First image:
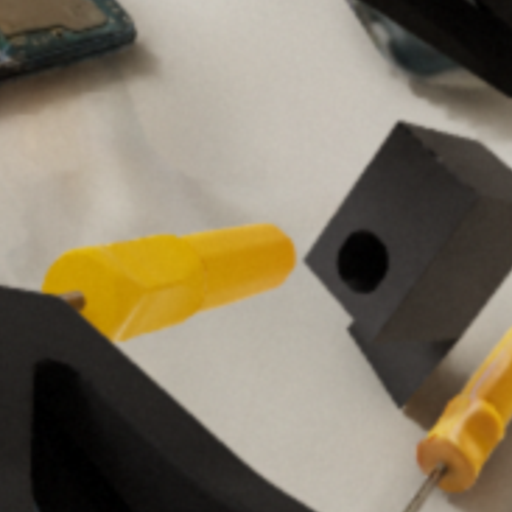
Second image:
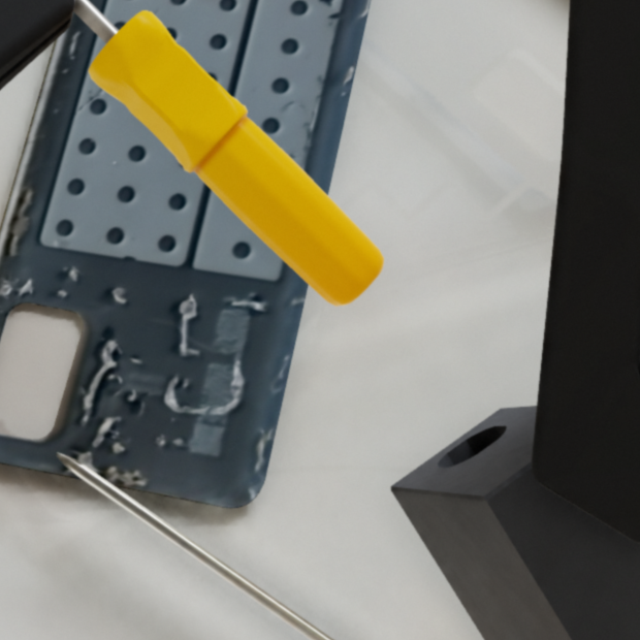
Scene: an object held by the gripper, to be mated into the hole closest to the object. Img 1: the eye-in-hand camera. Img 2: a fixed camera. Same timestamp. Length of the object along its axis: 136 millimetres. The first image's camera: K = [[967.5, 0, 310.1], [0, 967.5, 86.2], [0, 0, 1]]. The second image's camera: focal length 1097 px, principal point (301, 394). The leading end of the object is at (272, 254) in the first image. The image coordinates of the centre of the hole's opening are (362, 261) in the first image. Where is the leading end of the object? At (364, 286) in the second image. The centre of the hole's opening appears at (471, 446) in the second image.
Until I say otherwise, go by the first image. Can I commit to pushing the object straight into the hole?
Not yet. Tilt the object's tail end 8° toward the top of the picture and 13° further from the camera, pivoting on its leading end. Shift the object 3 mm further from the camera. Then slide it straight in.
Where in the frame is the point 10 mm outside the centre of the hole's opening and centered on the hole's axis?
(331, 260)
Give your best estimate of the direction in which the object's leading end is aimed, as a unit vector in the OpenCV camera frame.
[0.45, 0.04, 0.89]
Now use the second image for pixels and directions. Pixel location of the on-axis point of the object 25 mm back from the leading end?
(247, 171)
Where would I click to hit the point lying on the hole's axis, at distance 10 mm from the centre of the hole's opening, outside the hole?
(439, 393)
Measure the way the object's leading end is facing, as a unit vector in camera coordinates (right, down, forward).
[0.71, 0.68, 0.19]
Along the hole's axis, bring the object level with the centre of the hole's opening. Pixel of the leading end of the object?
(466, 453)
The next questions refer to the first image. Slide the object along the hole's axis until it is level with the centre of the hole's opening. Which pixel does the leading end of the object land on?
(374, 260)
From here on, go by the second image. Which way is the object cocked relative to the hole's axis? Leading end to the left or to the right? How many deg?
Right, 14°
